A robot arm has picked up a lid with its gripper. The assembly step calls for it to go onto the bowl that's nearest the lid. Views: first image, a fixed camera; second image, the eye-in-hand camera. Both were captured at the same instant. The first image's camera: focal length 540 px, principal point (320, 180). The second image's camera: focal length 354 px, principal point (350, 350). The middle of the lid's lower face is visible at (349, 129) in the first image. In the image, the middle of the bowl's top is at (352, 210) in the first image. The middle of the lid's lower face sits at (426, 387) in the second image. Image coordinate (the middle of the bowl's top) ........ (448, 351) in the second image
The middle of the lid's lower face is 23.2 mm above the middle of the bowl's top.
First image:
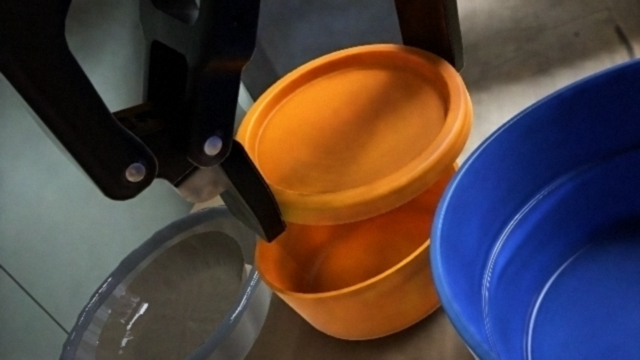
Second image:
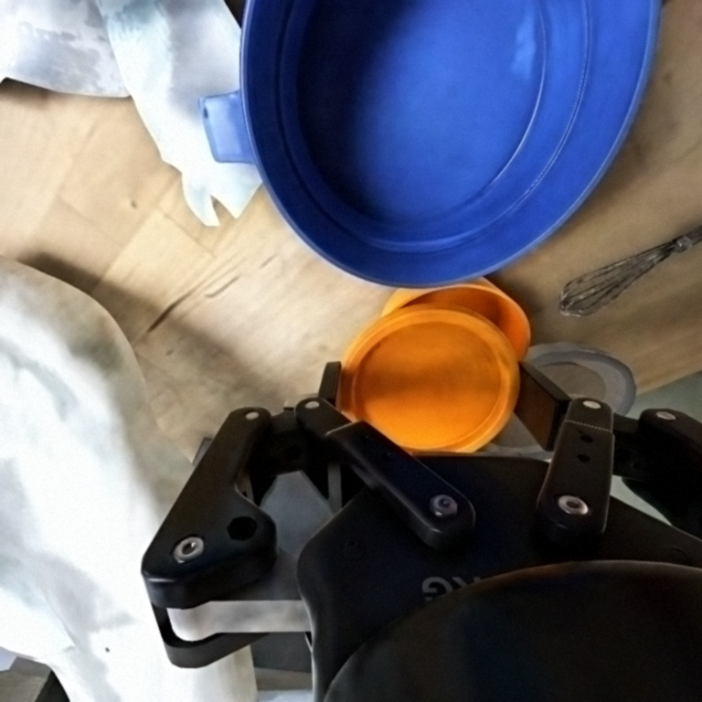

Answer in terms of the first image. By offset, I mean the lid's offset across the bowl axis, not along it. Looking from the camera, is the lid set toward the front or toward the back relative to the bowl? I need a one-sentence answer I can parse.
It is set toward the back.
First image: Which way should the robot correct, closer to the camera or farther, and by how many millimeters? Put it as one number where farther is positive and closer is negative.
-8 mm
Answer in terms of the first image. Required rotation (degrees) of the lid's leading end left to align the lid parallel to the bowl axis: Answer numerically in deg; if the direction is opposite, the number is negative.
-5.6
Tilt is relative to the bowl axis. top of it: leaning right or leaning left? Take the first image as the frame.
right
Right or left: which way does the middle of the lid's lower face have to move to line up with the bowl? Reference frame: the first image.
left
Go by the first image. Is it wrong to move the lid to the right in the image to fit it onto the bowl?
Yes
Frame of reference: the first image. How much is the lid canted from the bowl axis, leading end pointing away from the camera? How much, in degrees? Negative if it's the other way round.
14.9
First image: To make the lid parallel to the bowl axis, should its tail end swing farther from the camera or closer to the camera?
farther
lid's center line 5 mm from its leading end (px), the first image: (345, 118)
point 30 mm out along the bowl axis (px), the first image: (313, 138)
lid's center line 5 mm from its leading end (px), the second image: (428, 393)
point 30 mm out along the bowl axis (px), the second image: (461, 395)
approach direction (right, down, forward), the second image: [0.04, -0.62, 0.78]
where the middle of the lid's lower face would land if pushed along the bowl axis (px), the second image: (420, 354)
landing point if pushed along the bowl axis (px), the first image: (376, 183)
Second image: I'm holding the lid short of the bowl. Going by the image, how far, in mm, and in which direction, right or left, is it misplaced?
14 mm, left
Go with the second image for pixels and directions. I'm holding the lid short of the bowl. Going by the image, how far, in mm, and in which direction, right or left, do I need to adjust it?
14 mm, right
